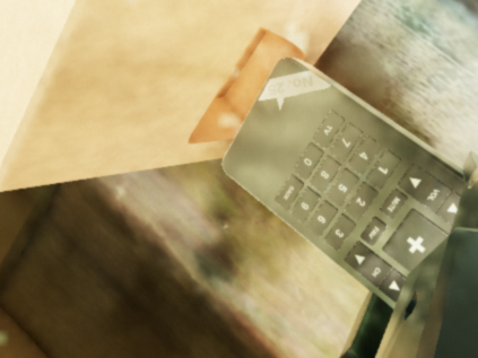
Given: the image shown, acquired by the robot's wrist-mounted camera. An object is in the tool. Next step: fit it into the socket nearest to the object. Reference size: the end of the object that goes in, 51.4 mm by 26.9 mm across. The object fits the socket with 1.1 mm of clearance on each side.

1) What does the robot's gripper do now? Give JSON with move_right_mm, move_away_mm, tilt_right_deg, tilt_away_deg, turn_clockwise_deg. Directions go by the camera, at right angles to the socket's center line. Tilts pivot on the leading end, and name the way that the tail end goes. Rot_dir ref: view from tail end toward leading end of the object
{"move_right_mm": -0.8, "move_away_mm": -5.1, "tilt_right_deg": -12, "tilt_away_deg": -8, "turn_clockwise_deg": -1}
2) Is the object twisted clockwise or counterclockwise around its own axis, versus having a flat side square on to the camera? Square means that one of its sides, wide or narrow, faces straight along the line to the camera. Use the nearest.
Counterclockwise
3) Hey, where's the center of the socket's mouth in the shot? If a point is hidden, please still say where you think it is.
x=252, y=93
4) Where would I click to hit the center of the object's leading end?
x=268, y=108
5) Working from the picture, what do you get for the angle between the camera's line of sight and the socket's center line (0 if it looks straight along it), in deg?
52.4°
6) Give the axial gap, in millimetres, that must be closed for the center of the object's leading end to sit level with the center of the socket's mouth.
7.0 mm
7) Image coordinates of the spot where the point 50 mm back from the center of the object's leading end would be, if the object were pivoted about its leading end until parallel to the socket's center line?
x=348, y=204
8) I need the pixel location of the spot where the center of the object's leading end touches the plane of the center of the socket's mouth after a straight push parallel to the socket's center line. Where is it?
x=259, y=97
